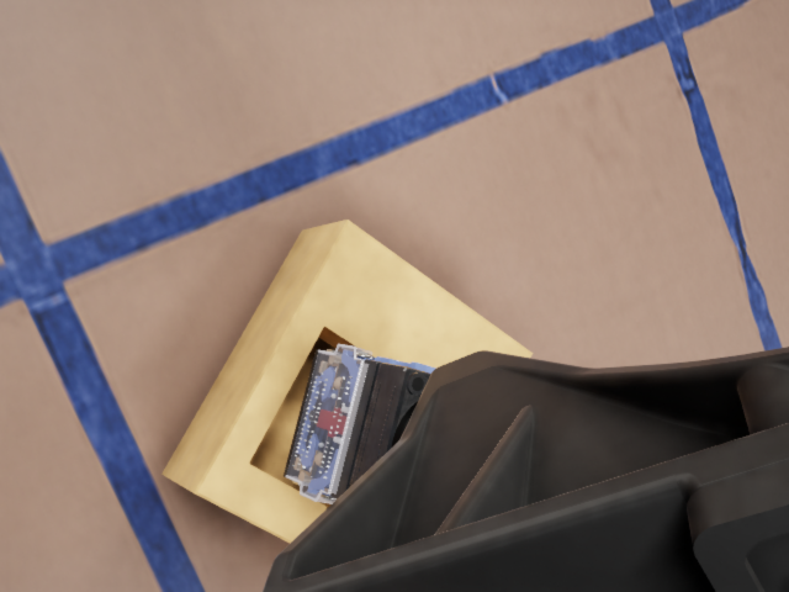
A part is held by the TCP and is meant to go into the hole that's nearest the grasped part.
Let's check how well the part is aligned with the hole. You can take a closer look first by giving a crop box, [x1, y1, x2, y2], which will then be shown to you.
[160, 232, 520, 592]
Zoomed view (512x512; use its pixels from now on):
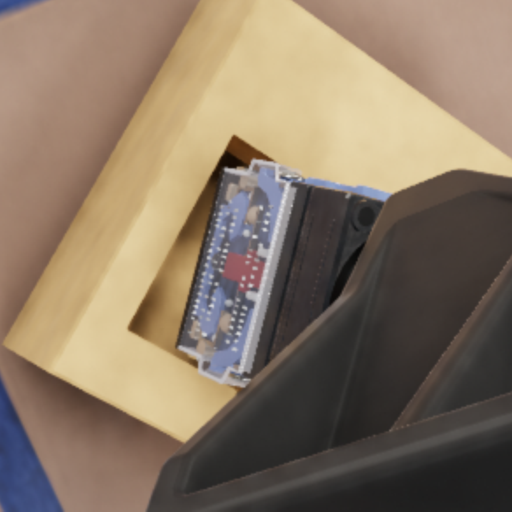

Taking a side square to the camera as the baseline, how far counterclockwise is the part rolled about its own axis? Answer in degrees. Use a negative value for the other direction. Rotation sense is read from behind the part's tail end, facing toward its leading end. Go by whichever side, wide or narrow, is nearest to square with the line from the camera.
3.3

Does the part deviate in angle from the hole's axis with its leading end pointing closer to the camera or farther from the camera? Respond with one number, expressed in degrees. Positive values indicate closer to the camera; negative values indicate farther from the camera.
6.5

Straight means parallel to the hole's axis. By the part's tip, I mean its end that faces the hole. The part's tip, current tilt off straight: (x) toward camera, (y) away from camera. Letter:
x

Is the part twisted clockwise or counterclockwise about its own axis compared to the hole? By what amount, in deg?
Counterclockwise, 16.3°

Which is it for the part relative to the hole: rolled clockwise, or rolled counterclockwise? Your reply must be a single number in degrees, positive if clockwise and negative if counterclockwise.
-16.3

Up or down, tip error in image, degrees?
Up 2.2°

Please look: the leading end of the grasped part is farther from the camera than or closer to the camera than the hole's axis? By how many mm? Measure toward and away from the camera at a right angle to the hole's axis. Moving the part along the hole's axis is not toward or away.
Farther, 0.1 mm

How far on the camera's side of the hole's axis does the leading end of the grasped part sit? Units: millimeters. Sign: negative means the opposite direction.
-0.1

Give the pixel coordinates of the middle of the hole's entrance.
(250, 271)

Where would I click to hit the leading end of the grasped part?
(265, 271)

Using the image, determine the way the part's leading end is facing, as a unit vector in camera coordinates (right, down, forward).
[-0.56, -0.04, 0.82]

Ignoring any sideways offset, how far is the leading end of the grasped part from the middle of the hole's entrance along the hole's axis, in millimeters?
5.5 mm

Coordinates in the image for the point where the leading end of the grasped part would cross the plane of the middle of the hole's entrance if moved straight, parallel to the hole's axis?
(252, 268)

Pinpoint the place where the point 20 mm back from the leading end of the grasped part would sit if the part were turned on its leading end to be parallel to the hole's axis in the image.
(318, 283)

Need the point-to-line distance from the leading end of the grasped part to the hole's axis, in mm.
0.5 mm
